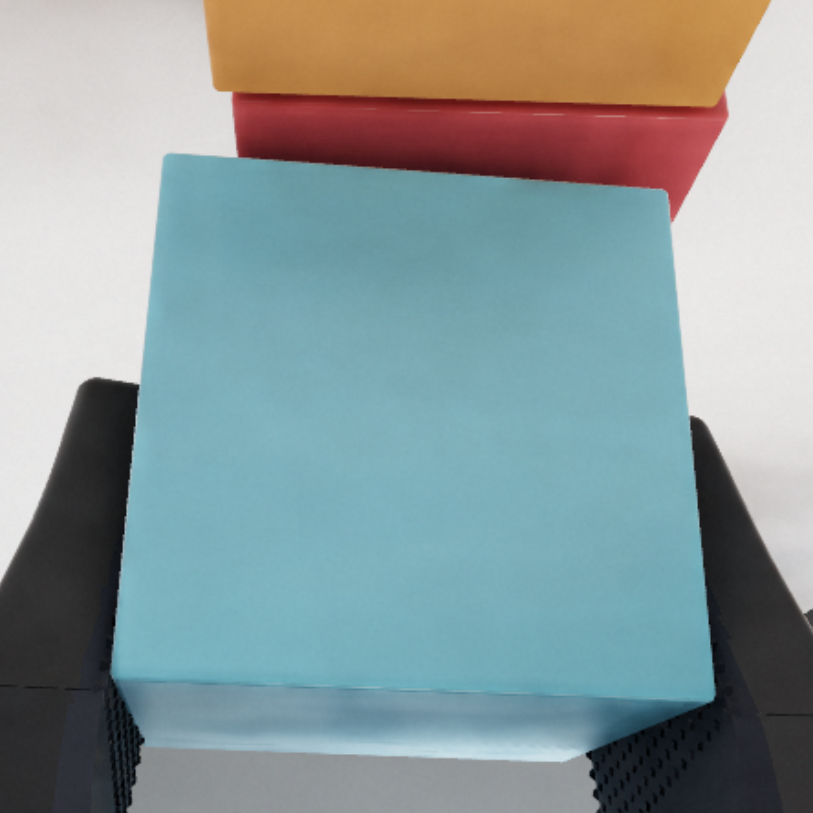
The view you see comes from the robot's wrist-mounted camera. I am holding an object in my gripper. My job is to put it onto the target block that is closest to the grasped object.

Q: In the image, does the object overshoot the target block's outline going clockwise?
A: Yes.

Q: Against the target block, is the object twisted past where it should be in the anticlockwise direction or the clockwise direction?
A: clockwise

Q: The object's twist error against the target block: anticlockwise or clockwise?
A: The twist error is clockwise.

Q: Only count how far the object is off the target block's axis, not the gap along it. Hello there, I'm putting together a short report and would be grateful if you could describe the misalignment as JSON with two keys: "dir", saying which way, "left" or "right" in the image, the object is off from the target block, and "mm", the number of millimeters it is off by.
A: {"dir": "left", "mm": 7}

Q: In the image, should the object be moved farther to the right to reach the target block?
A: Yes

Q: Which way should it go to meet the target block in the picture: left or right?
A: Right
